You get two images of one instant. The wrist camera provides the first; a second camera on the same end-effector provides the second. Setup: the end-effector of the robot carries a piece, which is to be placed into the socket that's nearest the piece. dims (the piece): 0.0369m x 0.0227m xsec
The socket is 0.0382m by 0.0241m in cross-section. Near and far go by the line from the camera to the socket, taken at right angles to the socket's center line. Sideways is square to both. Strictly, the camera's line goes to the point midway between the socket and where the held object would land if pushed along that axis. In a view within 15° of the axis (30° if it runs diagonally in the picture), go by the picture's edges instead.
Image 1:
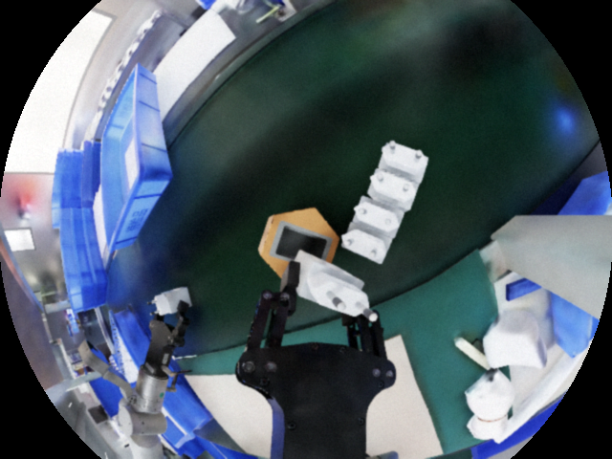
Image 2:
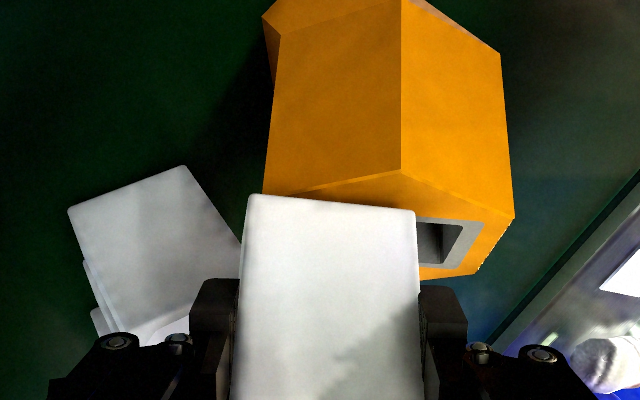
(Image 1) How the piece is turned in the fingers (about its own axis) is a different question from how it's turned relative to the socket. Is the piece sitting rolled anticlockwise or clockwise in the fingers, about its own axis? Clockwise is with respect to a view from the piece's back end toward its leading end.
clockwise
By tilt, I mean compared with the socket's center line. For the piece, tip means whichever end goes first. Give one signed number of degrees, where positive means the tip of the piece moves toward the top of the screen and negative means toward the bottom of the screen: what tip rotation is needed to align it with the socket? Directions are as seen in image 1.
-3
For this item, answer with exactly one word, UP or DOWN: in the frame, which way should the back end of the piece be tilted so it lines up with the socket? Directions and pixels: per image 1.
UP
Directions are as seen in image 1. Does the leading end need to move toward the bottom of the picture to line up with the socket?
no
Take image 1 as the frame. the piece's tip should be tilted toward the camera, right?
yes
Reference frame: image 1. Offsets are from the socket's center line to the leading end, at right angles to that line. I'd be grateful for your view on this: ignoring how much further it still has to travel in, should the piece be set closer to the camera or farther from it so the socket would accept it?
closer
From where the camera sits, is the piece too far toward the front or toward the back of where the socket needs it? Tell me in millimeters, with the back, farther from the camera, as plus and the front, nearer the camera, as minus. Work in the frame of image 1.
+17.1 mm
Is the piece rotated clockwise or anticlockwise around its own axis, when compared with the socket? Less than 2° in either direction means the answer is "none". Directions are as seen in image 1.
clockwise
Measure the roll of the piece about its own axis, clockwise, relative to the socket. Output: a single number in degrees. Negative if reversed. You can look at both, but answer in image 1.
7
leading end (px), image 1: [313, 271]
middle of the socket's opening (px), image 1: [301, 246]
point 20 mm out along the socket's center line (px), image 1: [308, 249]
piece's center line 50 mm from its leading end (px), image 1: [333, 290]
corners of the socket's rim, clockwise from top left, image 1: [284, 225], [327, 240], [318, 267], [275, 253]
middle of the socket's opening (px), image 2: [378, 240]
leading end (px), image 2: [325, 224]
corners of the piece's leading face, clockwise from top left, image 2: [249, 190], [416, 208], [389, 253], [241, 239]
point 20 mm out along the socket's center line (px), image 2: [377, 315]
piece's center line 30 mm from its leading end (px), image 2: [322, 351]
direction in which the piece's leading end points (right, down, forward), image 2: [0.02, -0.86, 0.52]
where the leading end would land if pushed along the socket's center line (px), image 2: [326, 207]
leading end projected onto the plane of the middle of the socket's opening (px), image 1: [311, 269]
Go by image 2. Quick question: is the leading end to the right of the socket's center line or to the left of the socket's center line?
left
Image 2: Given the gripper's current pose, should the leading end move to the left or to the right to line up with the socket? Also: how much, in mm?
right, 13.1 mm
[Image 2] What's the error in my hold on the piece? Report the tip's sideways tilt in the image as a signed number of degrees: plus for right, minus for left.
-2°
